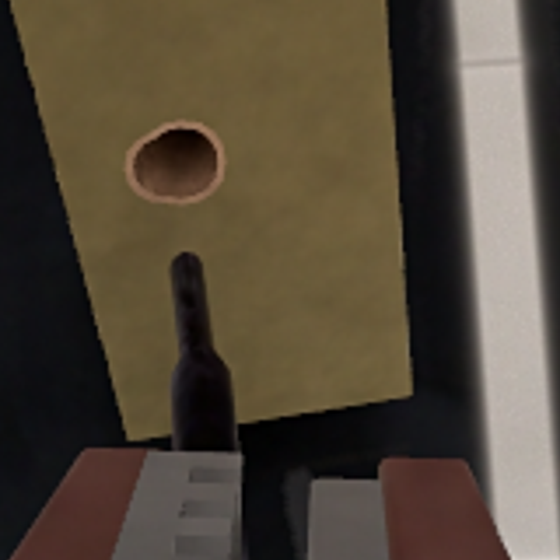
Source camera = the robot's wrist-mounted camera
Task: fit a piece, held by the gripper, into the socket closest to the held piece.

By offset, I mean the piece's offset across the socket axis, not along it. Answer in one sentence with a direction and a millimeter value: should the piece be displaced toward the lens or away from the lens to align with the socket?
It should be displaced 6.1 mm toward the lens.
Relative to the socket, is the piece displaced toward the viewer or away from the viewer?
Away from the viewer
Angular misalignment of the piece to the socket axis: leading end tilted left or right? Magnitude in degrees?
left, 0.7°
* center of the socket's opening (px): (177, 163)
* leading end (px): (185, 267)
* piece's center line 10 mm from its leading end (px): (201, 383)
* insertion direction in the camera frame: [-0.17, -0.73, 0.66]
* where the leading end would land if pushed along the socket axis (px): (182, 239)
